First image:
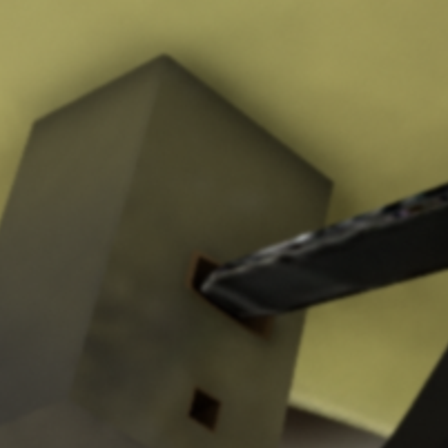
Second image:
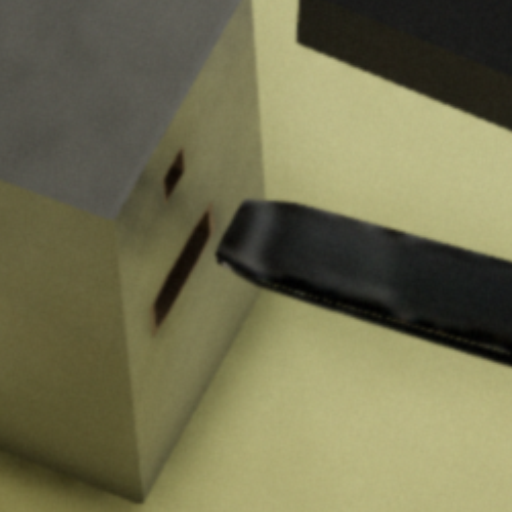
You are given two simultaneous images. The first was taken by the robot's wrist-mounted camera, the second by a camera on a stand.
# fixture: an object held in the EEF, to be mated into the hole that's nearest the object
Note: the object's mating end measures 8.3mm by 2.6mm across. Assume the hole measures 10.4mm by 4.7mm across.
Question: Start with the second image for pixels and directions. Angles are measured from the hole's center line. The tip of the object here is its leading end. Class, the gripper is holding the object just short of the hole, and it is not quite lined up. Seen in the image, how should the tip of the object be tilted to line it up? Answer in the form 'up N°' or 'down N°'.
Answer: up 4°
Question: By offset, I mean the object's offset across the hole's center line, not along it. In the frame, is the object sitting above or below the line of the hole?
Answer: Above
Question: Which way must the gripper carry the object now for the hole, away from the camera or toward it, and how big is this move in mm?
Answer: Away from the camera, 1.2 mm.
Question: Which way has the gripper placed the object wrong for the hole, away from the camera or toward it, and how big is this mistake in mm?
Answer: Toward the camera, 1.2 mm.
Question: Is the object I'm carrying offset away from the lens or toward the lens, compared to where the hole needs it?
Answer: It's offset toward the lens.
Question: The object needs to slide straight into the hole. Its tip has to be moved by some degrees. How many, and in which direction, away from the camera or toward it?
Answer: 6 degrees, toward the camera.
